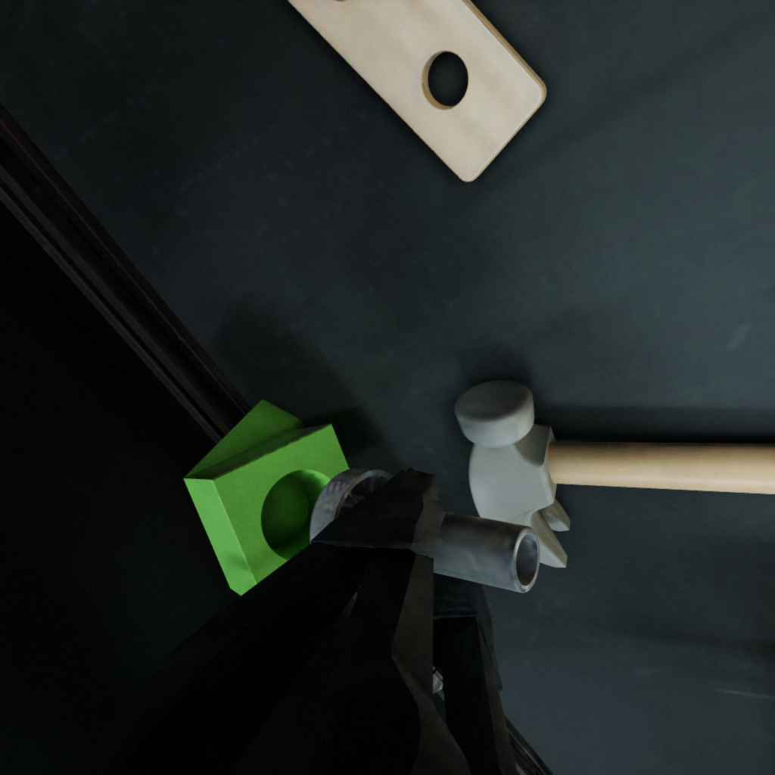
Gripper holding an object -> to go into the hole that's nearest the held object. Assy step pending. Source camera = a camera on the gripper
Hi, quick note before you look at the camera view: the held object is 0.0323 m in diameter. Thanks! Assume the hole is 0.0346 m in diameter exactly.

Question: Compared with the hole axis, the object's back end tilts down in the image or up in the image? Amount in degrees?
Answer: 1° down
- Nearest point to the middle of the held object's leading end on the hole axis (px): (371, 526)
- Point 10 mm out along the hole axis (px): (315, 516)
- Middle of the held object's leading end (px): (349, 522)
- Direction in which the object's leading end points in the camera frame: [-0.75, 0.04, 0.66]
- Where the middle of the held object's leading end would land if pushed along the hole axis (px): (285, 511)

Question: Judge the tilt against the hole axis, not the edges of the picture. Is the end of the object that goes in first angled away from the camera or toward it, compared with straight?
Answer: toward

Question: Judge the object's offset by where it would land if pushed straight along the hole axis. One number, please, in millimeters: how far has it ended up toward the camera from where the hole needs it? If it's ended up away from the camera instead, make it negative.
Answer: +8.1 mm

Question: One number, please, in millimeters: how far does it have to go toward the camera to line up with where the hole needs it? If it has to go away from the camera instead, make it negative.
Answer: -8.1 mm
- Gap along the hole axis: 0.0488 m
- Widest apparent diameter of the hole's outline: 93 px
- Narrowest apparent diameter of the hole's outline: 81 px
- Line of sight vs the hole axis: 25°
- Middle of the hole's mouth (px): (304, 514)
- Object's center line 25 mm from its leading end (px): (416, 536)
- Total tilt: 15°
